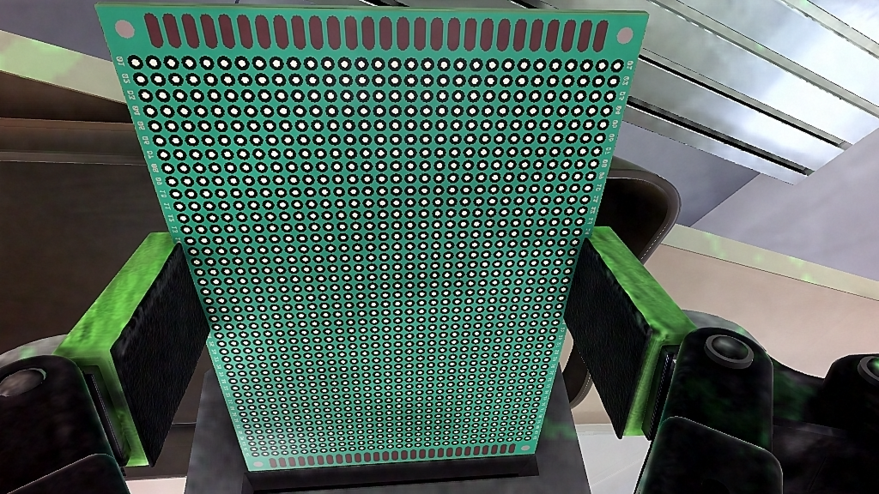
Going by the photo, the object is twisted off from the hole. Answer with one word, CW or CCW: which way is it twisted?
CW

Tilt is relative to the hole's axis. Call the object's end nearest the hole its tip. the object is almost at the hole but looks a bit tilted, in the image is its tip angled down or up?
its tip is angled down.

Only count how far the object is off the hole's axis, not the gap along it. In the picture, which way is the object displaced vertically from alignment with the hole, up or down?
Up

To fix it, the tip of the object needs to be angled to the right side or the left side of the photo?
It needs to be angled to the left side.

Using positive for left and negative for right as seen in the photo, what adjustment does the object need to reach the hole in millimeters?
-0.9 mm

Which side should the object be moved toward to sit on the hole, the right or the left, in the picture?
right

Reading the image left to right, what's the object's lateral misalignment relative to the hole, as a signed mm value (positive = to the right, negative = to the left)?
-0.9 mm
